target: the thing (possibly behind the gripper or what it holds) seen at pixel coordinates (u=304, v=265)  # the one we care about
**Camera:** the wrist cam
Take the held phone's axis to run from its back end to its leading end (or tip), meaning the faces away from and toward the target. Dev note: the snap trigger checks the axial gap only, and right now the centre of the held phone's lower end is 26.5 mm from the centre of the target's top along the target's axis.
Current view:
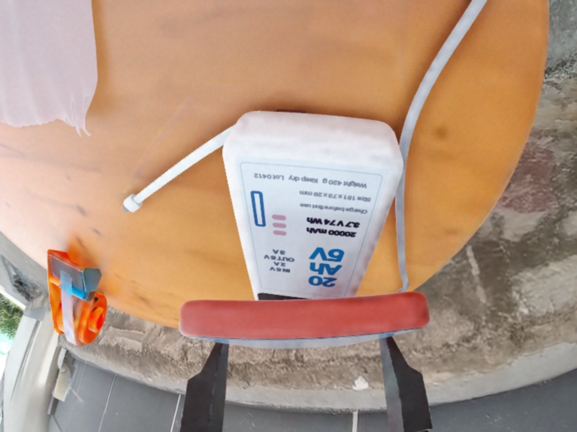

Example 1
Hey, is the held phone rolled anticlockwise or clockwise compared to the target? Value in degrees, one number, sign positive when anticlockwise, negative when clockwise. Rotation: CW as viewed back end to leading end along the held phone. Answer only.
1
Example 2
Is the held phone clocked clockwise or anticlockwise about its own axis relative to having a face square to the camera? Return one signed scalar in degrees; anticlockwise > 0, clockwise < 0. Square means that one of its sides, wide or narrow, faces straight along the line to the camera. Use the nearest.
0
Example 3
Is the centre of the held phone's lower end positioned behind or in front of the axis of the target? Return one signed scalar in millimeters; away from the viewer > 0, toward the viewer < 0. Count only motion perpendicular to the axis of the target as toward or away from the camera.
21.8
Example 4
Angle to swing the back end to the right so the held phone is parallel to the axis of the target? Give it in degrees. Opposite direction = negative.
-9
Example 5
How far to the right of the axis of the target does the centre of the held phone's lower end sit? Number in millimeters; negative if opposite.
3.9
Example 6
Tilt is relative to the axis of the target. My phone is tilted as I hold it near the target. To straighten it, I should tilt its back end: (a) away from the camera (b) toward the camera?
b
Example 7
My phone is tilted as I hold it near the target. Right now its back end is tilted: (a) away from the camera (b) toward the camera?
a
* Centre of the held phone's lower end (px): [303, 326]
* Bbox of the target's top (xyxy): [222, 147, 402, 320]
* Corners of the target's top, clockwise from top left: [222, 147], [402, 163], [343, 320], [258, 309]
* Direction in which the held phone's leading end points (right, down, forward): [-0.02, -0.88, 0.47]
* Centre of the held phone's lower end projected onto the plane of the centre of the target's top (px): [308, 285]
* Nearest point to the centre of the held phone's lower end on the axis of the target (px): [298, 310]
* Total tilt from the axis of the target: 17 deg
